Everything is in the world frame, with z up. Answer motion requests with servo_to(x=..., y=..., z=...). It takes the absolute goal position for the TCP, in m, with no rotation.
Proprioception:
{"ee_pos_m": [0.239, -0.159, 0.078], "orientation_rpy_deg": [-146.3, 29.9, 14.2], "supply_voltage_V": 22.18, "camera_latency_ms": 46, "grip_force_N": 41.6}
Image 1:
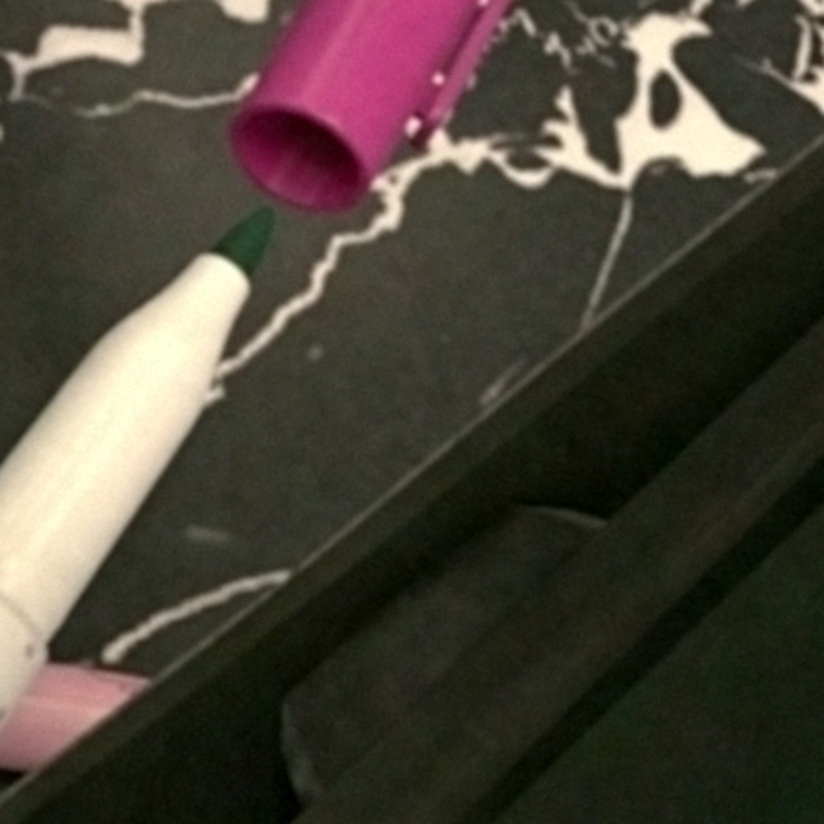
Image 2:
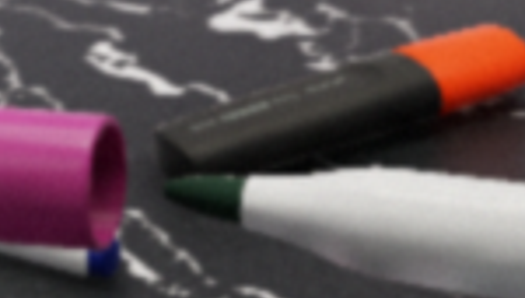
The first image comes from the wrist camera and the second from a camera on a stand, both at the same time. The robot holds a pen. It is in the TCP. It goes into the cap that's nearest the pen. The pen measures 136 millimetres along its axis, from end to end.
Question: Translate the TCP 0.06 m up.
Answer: servo_to(x=0.239, y=-0.159, z=0.138)
